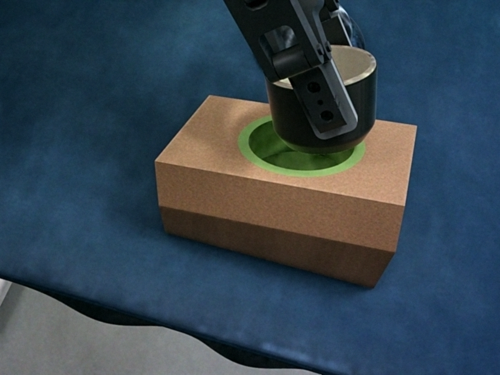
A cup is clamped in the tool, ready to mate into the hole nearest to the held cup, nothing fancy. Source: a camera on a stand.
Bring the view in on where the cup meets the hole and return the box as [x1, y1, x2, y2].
[210, 50, 450, 290]
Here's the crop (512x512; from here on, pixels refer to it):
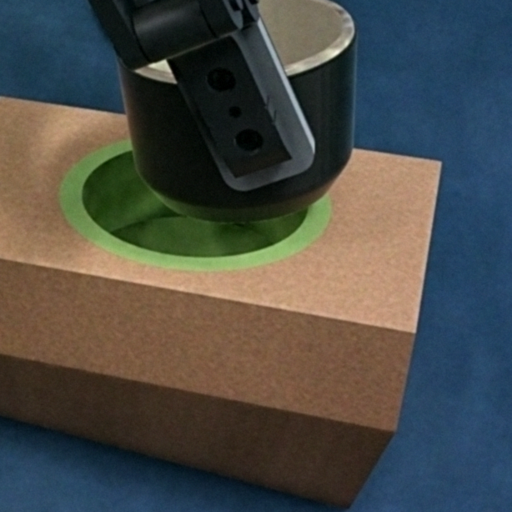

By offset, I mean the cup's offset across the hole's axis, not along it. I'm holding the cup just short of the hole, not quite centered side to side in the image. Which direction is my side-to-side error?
Rightward.

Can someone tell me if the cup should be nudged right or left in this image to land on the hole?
It should be nudged left.

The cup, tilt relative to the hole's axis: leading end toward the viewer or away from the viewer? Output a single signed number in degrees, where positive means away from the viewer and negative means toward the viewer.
-0.7

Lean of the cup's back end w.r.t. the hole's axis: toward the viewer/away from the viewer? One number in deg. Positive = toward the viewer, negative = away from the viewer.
-0.7

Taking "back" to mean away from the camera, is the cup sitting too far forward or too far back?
too far forward

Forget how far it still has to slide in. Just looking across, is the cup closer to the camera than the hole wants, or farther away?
closer

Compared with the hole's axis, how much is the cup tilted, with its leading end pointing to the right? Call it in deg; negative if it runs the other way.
8.3

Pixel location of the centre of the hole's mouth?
(194, 196)

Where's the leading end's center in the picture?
(244, 179)

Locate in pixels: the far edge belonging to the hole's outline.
(200, 143)

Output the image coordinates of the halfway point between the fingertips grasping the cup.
(278, 106)

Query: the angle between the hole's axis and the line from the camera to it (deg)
60.0°

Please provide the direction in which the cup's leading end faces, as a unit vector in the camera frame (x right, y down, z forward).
[0.13, 0.83, 0.54]

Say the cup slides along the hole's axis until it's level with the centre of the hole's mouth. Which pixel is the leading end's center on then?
(242, 201)
